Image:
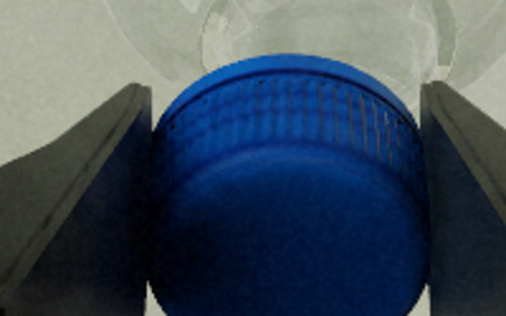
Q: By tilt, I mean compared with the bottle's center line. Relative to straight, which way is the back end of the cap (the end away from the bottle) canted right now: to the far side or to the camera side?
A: Camera side
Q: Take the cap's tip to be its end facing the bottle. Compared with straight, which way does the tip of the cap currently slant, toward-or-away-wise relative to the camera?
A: Away from the camera
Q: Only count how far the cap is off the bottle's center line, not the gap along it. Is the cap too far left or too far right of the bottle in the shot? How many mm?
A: Left, 5.5 mm
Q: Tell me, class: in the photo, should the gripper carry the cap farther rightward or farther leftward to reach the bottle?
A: It should carry it farther rightward.
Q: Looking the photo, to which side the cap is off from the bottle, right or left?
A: Left
